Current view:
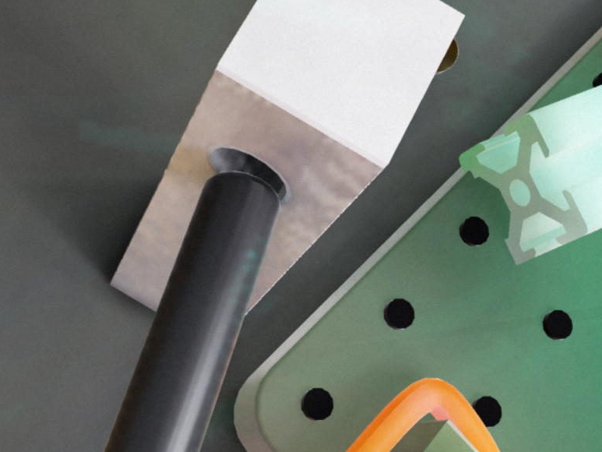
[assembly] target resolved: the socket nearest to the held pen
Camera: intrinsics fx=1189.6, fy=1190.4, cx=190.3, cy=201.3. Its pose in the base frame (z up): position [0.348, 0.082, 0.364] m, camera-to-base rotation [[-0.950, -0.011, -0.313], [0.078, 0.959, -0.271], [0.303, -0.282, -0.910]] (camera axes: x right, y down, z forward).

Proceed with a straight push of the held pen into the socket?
Not yet. Tilt the held pen's tail end 9 degrees left and 6 degrees away from the camera, pivoting on its leading end. Move the held pen 0.6 mm left and 2.1 mm towards the camera. Then push it straight in.

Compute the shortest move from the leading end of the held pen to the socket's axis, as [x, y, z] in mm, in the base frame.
[0.8, -0.5, 2.0]

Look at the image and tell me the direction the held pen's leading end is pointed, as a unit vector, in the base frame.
[-0.44, -0.89, -0.13]

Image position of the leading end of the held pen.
(245, 188)

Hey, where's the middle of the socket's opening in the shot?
(247, 175)

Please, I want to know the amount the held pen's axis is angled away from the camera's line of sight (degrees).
59

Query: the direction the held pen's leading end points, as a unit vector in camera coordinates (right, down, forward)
[0.31, -0.81, 0.50]

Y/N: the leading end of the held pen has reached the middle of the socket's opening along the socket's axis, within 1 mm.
Yes

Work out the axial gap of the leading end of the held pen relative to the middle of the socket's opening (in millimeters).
0.9

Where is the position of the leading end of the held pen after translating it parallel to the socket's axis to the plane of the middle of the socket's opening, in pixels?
(248, 183)

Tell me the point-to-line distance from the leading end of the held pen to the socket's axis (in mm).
2.2
